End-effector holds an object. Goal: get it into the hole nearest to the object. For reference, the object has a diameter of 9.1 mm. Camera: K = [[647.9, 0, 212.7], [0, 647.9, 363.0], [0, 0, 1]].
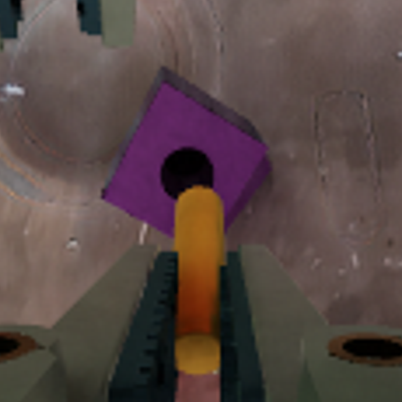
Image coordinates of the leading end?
[199, 201]

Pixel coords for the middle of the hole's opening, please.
[187, 175]

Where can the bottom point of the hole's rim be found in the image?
[187, 202]

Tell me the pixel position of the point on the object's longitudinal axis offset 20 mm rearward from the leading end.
[198, 261]

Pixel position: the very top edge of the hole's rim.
[186, 147]

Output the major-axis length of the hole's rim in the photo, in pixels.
55

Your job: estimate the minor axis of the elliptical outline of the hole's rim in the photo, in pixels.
54

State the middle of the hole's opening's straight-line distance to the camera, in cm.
15.9 cm

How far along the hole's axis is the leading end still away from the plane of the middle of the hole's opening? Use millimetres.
Unclear from nearly end-on: probably 21 to 38 mm. A look from the side would settle it.

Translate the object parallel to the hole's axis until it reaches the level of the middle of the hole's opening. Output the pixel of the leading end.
[192, 167]

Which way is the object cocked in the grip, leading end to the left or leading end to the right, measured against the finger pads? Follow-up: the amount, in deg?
0.3° left

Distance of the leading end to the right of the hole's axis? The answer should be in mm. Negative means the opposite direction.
+1

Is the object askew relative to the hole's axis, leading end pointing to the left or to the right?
Right

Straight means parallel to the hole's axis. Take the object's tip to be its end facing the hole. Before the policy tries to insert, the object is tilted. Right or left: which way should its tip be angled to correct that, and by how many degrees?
Left, 3.7 degrees

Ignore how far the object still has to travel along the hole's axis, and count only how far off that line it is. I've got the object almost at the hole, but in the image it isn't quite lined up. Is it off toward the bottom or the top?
top

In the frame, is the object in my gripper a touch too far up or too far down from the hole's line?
up

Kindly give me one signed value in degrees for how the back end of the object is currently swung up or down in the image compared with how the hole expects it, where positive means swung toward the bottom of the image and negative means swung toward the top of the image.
+15.0°

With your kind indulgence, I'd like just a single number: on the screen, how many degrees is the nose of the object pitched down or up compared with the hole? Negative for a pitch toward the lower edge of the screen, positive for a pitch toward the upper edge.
+15.0°

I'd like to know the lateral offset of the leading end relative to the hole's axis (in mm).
2
